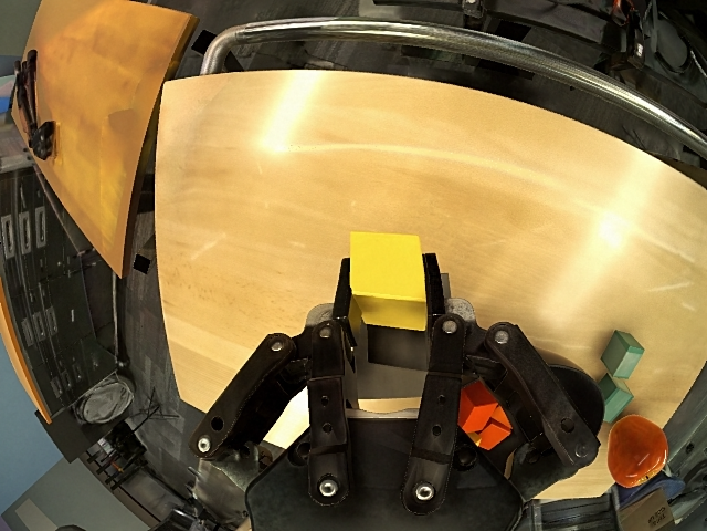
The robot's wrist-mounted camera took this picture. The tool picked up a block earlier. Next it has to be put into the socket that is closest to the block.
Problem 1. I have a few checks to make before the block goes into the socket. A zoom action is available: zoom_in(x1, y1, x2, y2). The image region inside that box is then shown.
zoom_in(300, 230, 510, 440)
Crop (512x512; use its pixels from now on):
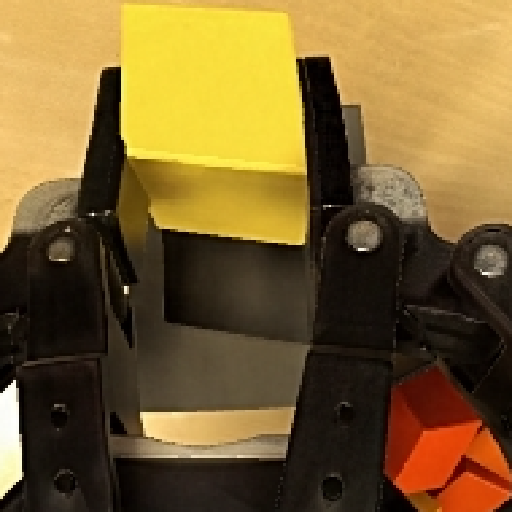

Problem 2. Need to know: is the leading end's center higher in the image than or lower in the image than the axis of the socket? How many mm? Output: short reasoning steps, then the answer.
Leading end at [226, 168], socket at [238, 257]
Gap along the axis ≈ 5.7 mm
Pushed straight in, it lands at [224, 176]
Its miss has a component of 81.8 px toward the top of the picture
Scale that way ≈ 4.25 px/mm
Offset = 81.8 / 4.25 = 19.2 mm
Answer: higher, 19.2 mm

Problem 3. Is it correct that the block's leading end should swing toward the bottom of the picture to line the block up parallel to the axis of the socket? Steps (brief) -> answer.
Leading end at [226, 168]
30 mm back along its center line: [213, 105]
If it were straight, that would be at [234, 118]
The difference has a component of 14.4 px toward the top of the picture
At about 4.93 px/mm, that's 14.4 / 4.93 = 2.9 mm
Its tail end leans asin(2.9 / 30) = 6° that way, so its leading end points toward the bottom of the picture
Answer: no

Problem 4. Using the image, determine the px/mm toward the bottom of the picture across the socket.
4.4

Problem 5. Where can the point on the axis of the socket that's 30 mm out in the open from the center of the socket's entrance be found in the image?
[250, 225]

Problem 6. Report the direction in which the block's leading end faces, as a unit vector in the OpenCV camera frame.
[0.19, 0.49, 0.85]

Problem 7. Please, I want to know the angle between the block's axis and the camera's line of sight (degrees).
24 degrees
